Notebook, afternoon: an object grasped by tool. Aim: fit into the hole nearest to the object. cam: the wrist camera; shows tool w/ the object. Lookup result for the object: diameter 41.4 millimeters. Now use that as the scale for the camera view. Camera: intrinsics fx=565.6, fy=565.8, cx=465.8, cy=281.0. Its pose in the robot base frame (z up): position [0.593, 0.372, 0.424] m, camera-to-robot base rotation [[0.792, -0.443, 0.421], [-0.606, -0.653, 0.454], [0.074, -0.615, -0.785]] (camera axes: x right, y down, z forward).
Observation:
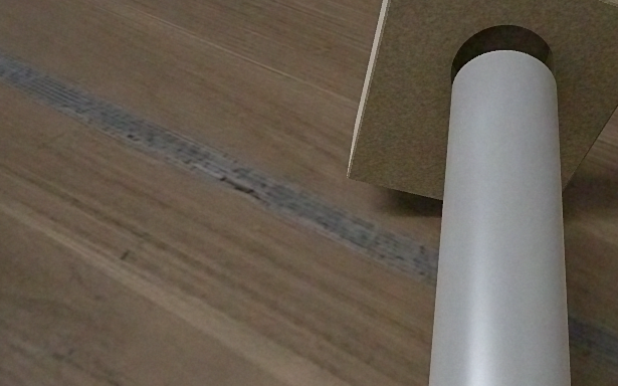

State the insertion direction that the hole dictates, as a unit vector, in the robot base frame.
[0.59, 0.81, 0.00]
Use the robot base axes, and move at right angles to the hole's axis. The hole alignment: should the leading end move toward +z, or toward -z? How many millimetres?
0.3 mm -z
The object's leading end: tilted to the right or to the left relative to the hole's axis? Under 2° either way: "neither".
Right
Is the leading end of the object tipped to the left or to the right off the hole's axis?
Right
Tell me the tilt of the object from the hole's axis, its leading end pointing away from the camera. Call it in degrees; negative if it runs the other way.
-8
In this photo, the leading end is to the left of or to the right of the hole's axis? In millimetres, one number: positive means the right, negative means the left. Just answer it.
-0.3
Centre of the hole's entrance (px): (503, 75)
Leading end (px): (504, 91)
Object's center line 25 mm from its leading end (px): (503, 138)
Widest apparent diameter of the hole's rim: 106 px
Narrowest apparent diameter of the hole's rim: 93 px
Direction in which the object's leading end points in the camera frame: [0.04, -0.88, 0.48]
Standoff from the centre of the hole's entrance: 11.3 mm
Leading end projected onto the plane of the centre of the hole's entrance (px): (502, 75)
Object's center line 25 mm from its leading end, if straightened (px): (508, 130)
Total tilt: 10°
